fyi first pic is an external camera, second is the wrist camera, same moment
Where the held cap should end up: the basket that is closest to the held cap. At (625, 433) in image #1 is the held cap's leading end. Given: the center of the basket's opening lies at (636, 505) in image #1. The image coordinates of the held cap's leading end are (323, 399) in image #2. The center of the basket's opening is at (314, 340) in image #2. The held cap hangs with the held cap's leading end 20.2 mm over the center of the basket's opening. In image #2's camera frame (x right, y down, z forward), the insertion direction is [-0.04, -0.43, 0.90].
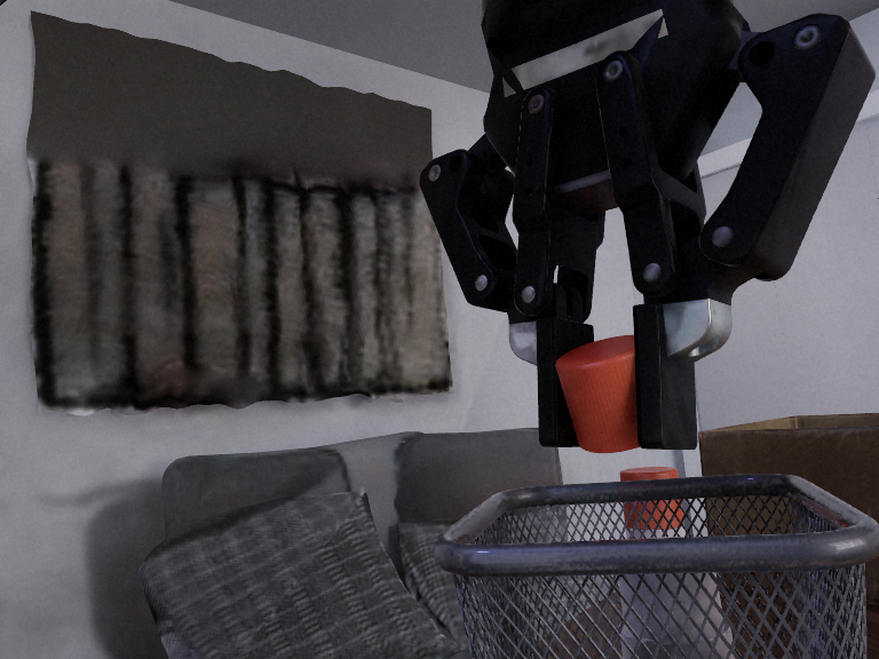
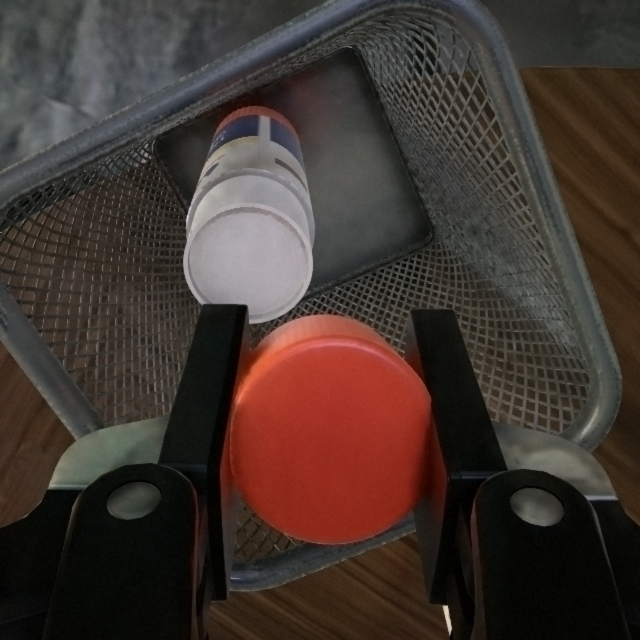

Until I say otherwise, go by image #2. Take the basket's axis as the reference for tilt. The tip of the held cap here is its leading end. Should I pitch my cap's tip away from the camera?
No.
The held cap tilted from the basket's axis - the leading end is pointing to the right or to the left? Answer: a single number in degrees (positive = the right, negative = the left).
-2
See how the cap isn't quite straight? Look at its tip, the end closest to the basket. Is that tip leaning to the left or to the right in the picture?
Left
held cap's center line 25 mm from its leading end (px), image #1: (600, 350)
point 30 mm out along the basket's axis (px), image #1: (623, 398)
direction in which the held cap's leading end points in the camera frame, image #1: [0.31, 0.94, 0.13]
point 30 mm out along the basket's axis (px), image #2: (320, 434)
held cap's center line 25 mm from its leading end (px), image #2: (333, 442)
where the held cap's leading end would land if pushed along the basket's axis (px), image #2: (318, 340)
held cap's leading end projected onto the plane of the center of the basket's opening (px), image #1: (633, 505)
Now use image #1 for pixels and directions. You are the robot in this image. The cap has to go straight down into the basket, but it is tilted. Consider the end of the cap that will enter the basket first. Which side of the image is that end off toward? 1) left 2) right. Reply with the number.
2
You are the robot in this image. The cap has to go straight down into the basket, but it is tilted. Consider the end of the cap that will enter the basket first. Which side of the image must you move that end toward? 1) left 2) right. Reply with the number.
1
